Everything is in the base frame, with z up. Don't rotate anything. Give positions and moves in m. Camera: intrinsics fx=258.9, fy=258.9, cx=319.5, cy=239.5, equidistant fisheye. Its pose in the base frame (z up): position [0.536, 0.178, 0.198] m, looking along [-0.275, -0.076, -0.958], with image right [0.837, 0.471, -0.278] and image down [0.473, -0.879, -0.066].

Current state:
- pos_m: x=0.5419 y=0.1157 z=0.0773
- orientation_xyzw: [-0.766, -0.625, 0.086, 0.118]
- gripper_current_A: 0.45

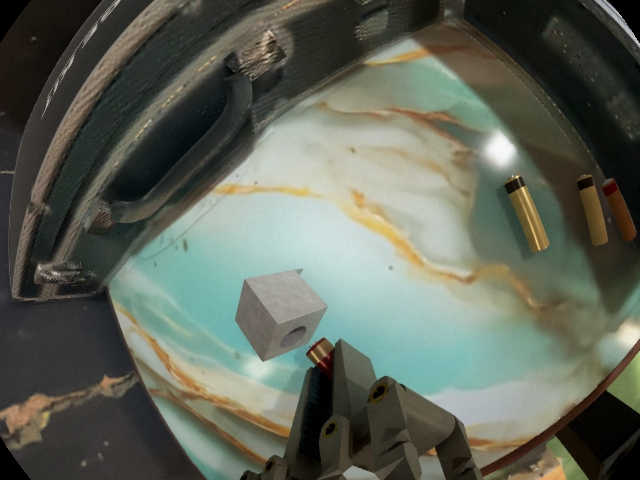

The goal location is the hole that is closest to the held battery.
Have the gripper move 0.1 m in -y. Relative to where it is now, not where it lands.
x=0.0000 y=-0.1000 z=0.0000
